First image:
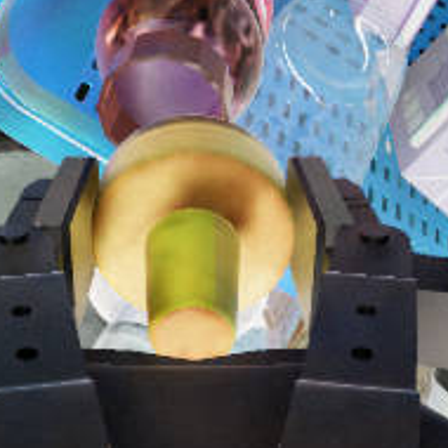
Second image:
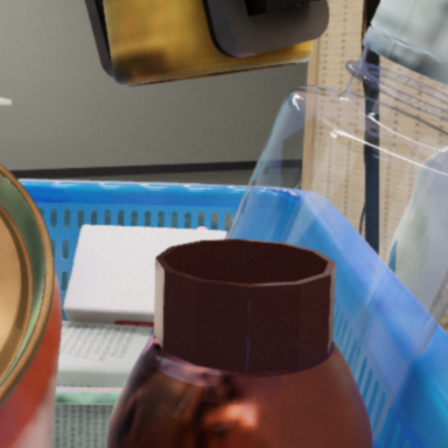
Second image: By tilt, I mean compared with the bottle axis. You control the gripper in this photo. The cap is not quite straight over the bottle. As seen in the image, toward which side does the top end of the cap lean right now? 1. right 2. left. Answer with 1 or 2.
2
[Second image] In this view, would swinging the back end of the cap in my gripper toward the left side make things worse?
Yes
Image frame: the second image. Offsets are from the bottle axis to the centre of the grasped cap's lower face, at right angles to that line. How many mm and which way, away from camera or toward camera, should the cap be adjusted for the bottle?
9.5 mm toward the camera.
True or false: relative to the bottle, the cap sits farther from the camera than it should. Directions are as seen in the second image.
True
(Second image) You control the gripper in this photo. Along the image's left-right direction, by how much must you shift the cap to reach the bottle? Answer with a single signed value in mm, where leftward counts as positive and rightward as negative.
-7.2 mm
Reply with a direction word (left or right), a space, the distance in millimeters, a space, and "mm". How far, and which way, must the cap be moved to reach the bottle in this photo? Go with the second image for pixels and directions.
right 7.2 mm
